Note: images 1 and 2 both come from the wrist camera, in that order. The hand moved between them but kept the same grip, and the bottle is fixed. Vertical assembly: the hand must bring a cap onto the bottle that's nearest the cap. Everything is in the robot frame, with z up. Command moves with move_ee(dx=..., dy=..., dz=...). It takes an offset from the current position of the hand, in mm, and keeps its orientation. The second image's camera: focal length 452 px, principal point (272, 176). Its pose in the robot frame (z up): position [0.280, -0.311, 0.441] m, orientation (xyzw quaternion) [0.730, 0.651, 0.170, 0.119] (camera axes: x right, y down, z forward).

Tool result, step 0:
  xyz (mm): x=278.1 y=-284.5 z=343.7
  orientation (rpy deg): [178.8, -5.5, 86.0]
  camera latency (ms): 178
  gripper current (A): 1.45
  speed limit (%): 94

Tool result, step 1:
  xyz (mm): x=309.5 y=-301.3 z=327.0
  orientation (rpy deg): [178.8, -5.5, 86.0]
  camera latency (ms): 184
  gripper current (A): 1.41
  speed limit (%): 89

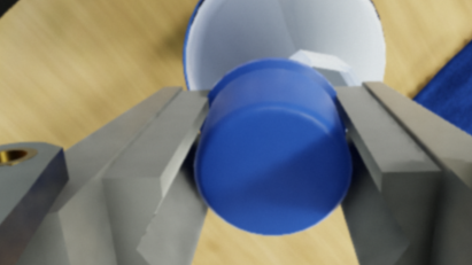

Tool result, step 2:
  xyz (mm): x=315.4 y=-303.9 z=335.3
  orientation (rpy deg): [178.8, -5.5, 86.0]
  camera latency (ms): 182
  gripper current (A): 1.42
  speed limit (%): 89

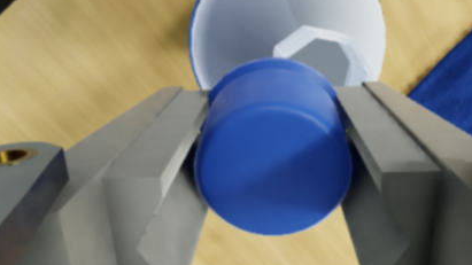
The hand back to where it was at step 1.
move_ee(dx=-5.9, dy=2.6, dz=-8.3)
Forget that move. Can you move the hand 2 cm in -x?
move_ee(dx=-20.0, dy=0.0, dz=0.0)
